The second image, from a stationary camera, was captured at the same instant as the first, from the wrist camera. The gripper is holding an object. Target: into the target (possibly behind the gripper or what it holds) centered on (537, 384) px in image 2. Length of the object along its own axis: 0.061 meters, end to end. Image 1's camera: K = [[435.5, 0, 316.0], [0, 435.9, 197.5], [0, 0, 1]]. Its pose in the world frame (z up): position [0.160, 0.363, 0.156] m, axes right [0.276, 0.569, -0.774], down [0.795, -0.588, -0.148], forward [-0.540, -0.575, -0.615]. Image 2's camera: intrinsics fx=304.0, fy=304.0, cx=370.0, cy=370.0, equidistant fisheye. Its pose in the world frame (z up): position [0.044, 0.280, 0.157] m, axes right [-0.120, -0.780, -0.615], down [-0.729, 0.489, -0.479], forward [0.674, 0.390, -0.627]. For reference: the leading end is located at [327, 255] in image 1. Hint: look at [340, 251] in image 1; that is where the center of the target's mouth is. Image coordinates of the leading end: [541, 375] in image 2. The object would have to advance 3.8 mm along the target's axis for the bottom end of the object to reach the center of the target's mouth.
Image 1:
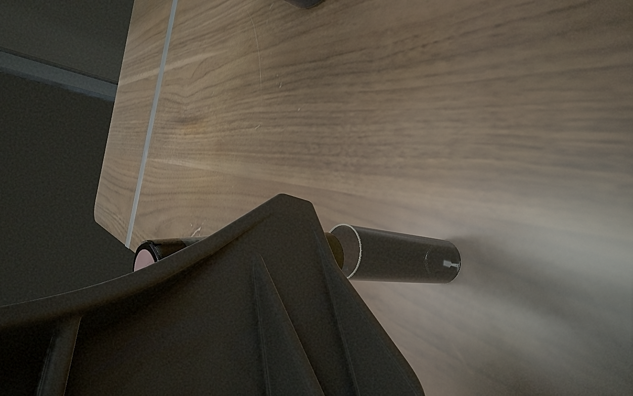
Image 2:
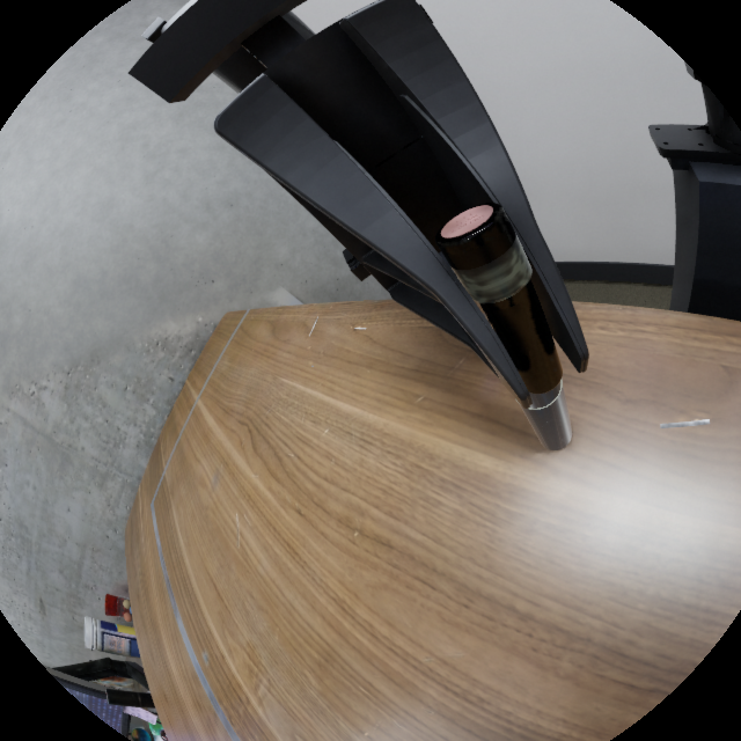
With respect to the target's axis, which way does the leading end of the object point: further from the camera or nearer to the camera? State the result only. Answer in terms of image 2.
nearer
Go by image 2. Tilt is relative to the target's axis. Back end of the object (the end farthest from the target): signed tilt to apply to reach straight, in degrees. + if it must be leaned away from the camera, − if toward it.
-10°
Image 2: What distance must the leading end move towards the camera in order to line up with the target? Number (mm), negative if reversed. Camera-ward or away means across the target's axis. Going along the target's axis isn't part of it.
0.6
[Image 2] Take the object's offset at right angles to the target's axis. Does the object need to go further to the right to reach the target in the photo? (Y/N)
N
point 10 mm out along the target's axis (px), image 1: [317, 249]
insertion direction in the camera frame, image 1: [0.77, 0.15, 0.62]
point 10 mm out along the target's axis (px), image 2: [531, 371]
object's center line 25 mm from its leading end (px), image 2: [520, 324]
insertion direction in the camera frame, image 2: [0.61, 0.48, 0.63]
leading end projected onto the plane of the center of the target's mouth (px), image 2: [543, 380]
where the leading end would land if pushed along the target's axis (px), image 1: [335, 256]
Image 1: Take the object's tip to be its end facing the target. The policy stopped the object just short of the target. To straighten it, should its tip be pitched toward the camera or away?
Its tip should be pitched toward the camera.
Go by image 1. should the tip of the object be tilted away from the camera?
no
